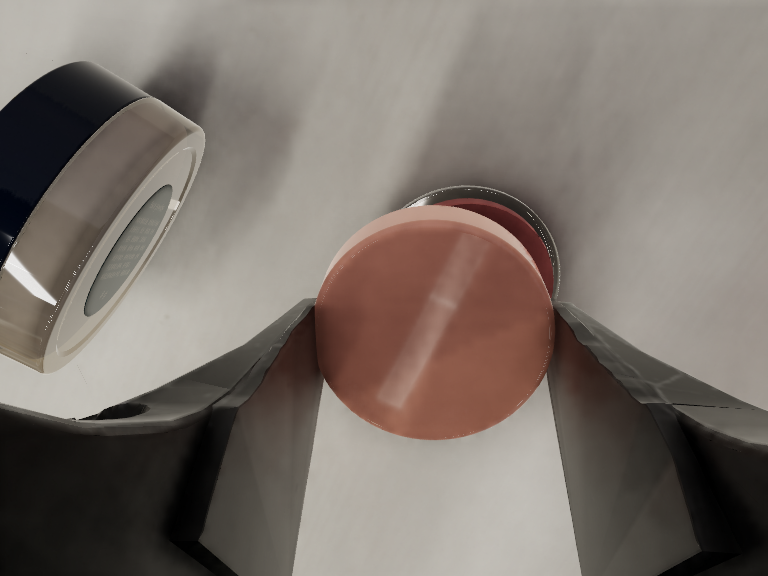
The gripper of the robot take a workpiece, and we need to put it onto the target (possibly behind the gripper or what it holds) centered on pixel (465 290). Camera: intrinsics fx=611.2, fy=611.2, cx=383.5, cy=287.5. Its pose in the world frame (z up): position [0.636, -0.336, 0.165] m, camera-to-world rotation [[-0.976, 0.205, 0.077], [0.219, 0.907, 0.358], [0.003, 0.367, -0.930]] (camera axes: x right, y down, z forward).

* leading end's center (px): [431, 315]
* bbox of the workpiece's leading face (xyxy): [319, 204, 546, 413]
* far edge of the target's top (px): [484, 366]
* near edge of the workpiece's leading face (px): [401, 208]
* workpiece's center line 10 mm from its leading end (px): [431, 333]
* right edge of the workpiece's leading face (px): [544, 289]
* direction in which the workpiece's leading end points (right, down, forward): [0.07, -0.36, 0.93]
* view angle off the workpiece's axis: 24°
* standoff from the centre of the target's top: 17.4 mm
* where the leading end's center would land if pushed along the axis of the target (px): [426, 289]
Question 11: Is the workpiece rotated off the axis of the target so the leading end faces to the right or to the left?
right
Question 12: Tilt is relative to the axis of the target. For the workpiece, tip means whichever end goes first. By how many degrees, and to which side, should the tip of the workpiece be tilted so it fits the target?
4° to the left
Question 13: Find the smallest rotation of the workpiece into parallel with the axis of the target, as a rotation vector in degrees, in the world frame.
[-1, -4, 0]
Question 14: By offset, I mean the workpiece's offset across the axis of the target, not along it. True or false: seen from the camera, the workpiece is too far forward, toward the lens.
True
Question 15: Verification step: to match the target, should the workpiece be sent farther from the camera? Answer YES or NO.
YES
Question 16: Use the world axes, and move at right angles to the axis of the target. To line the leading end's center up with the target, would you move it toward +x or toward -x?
-x
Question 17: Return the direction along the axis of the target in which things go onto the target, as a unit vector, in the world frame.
[0.00, 0.00, -1.00]
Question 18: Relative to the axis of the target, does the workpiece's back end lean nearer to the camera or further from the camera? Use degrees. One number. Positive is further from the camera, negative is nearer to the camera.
-1
